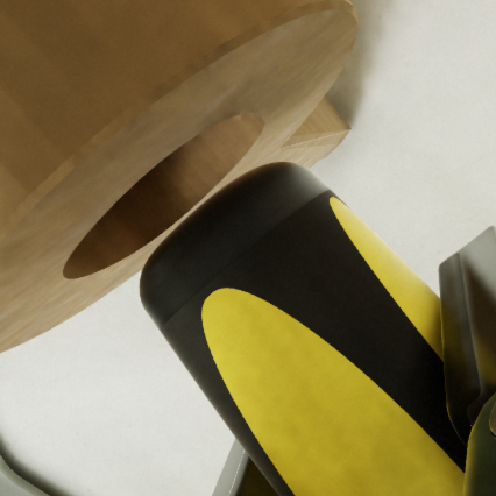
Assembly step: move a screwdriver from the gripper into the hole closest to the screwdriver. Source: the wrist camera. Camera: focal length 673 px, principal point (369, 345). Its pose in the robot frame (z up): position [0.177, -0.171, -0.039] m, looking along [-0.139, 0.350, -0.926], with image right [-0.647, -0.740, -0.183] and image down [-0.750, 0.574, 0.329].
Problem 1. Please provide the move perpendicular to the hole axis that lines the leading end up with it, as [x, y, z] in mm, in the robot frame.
[0.0, 4.7, -5.4]
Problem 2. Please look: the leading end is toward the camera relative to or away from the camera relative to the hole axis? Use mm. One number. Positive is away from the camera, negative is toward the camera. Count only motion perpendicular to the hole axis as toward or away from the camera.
-7
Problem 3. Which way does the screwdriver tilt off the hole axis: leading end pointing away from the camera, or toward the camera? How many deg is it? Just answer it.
toward, 1°
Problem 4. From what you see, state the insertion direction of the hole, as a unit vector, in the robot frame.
[1.00, 0.00, 0.00]
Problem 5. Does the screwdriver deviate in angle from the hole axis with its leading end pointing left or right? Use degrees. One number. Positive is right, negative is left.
1
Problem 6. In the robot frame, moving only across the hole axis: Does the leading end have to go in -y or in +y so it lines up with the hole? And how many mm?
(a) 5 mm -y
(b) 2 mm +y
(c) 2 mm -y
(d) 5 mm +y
d
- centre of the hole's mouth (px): (169, 197)
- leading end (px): (203, 207)
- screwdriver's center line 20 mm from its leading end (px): (322, 346)
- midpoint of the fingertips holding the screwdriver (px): (403, 383)
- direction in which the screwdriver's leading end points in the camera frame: [-0.64, -0.76, -0.15]
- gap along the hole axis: 4 mm
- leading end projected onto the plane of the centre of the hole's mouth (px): (175, 175)
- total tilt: 1°
